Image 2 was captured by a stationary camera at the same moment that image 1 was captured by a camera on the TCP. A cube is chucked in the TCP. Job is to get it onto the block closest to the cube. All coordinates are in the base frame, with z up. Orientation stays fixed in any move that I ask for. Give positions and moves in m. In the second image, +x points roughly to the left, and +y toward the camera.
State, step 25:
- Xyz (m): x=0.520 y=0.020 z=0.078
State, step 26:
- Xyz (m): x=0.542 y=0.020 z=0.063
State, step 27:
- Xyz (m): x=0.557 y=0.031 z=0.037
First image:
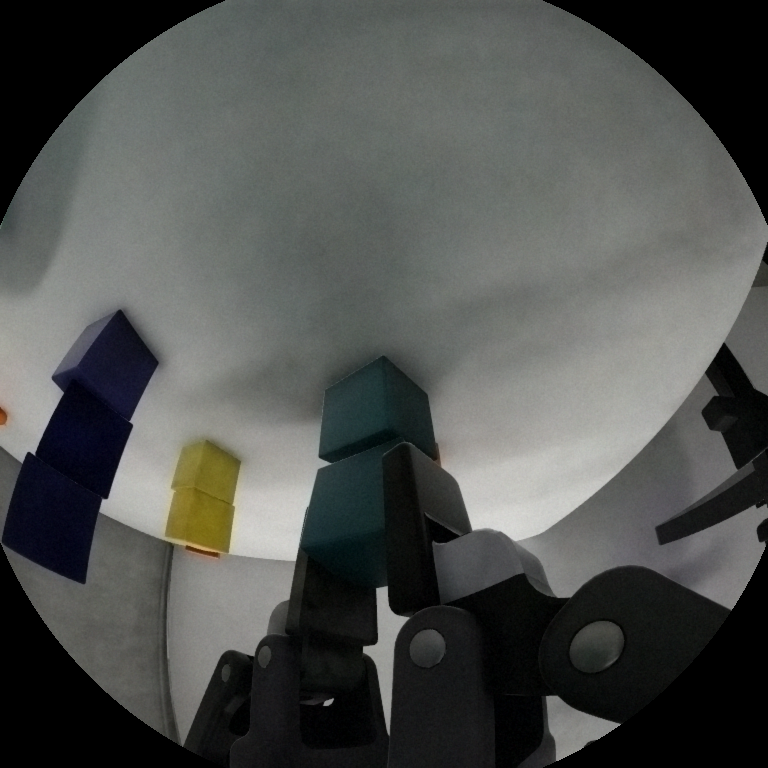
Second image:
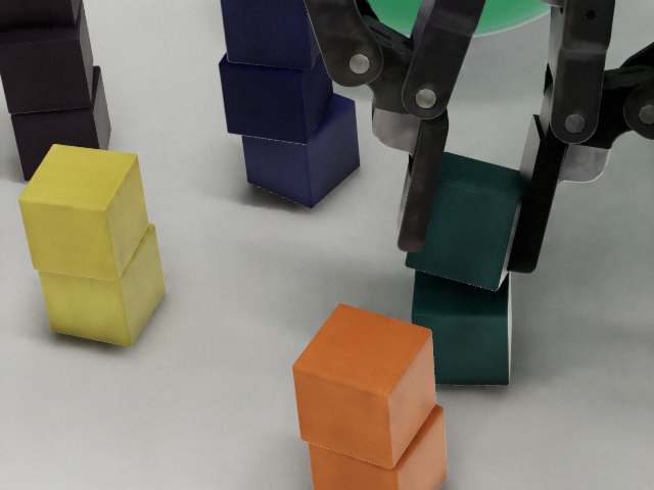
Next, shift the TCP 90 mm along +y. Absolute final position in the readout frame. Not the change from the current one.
x=0.557 y=0.121 z=0.037
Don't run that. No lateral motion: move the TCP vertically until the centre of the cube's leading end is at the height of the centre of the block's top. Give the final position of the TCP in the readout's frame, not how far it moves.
x=0.557 y=0.031 z=0.030
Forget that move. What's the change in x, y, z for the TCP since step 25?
x=0.037 y=0.011 z=-0.041
